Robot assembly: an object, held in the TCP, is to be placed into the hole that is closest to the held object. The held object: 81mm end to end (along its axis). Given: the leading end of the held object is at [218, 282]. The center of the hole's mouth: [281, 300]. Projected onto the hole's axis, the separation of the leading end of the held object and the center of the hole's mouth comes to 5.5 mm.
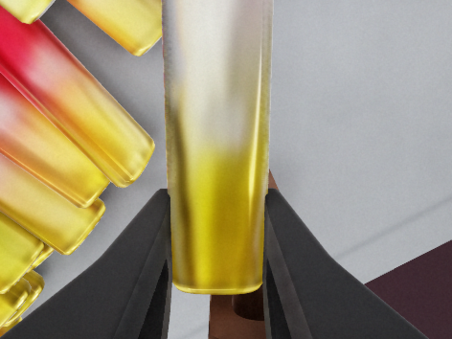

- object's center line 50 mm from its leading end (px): [217, 66]
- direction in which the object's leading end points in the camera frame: [-0.01, 0.95, 0.30]
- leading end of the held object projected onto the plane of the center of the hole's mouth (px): [218, 301]

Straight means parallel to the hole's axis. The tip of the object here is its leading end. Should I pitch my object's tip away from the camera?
Yes.

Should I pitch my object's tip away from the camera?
Yes.

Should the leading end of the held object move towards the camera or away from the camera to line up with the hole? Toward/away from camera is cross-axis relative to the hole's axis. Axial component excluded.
away

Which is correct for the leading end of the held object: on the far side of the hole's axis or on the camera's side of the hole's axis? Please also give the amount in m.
camera's side, 0.0007 m
